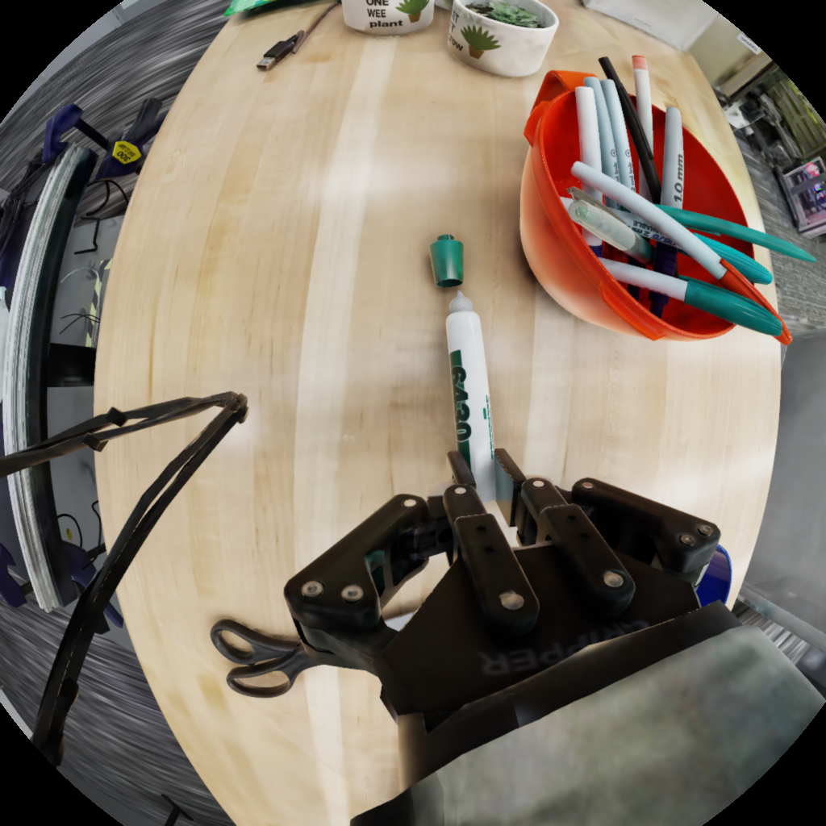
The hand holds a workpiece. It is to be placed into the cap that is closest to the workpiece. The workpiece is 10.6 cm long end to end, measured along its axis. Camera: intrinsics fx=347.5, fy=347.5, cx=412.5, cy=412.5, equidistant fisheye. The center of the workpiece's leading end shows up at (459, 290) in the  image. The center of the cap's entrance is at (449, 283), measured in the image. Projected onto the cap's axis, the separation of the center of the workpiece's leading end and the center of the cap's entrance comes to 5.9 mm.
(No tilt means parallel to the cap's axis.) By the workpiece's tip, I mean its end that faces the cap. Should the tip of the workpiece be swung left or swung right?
It should be swung right.
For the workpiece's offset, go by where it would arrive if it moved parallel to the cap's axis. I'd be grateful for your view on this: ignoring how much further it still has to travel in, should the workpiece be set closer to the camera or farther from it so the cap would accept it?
farther
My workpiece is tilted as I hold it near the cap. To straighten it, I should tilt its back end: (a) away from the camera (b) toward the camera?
a
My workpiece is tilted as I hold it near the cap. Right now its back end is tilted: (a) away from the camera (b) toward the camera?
b
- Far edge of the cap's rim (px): (450, 287)
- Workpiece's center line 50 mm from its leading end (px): (469, 384)
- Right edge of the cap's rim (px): (462, 282)
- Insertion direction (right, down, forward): [-0.06, -1.00, -0.06]
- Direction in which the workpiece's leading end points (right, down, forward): [-0.07, -0.99, 0.12]
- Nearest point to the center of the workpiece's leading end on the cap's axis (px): (450, 293)
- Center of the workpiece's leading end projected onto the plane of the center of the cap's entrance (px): (458, 280)
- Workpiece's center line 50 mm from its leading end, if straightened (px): (465, 386)
